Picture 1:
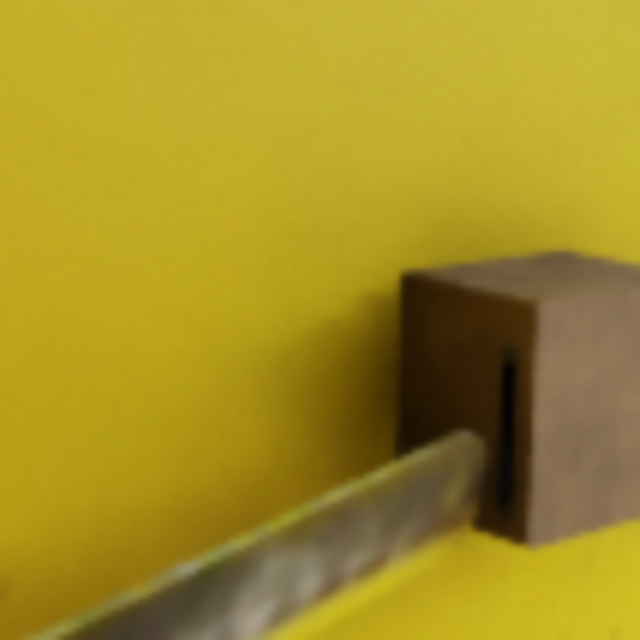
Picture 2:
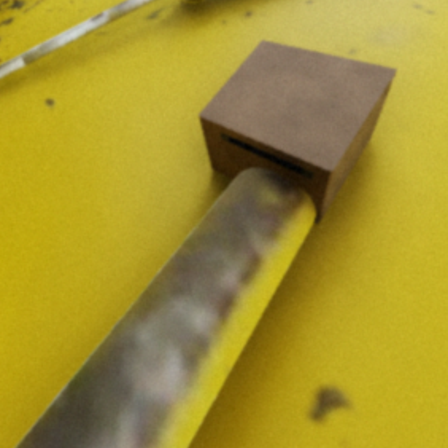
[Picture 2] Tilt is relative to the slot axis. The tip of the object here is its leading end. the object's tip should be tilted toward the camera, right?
yes
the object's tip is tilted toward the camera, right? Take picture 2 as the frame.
no
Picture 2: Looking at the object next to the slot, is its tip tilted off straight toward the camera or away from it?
Its tip is tilted off away from the camera.
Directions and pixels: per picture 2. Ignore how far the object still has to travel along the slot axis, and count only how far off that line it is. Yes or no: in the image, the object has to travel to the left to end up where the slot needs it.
Yes
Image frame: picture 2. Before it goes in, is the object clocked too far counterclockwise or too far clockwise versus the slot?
clockwise
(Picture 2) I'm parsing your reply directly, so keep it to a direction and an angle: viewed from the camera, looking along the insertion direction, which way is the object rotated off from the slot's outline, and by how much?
clockwise 11°
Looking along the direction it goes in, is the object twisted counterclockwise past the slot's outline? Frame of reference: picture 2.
No.
